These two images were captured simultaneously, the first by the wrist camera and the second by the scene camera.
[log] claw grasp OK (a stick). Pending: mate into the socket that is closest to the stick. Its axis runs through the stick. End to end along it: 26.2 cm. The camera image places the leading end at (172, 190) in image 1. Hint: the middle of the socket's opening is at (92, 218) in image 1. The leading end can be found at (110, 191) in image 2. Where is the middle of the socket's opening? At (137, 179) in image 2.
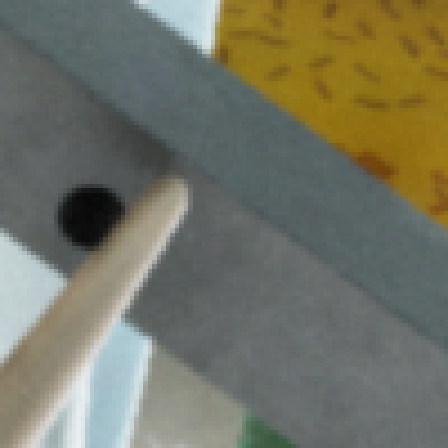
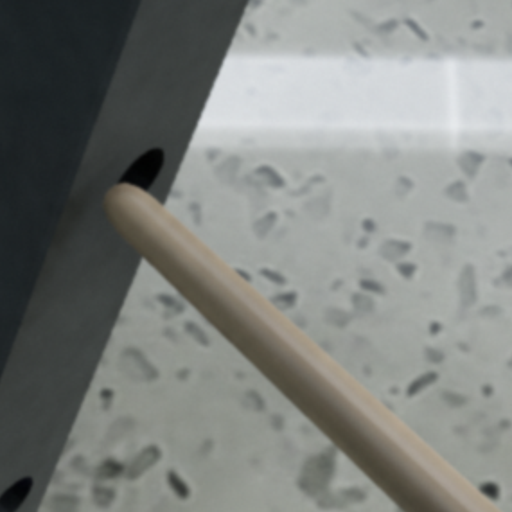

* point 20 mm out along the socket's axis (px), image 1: (61, 299)
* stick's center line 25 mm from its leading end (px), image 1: (109, 277)
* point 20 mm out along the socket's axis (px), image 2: (332, 338)
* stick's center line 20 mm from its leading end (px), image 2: (307, 376)
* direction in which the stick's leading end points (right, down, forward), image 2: [-0.73, -0.66, 0.18]
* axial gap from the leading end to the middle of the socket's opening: 2.0 mm
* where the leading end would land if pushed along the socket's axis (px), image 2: (91, 175)
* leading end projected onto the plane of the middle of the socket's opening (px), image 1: (175, 182)

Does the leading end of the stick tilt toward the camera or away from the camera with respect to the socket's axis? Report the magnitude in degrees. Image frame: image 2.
5° toward

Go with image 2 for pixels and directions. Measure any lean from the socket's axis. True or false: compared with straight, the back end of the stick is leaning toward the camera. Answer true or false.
false

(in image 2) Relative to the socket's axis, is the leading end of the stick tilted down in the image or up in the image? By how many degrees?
4° up

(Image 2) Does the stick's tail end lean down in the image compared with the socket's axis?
yes

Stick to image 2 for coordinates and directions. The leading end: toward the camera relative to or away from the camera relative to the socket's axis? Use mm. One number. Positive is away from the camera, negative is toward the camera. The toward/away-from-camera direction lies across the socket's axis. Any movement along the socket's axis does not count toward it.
-7.9

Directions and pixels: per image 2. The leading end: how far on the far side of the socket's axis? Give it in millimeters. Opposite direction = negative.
-7.9
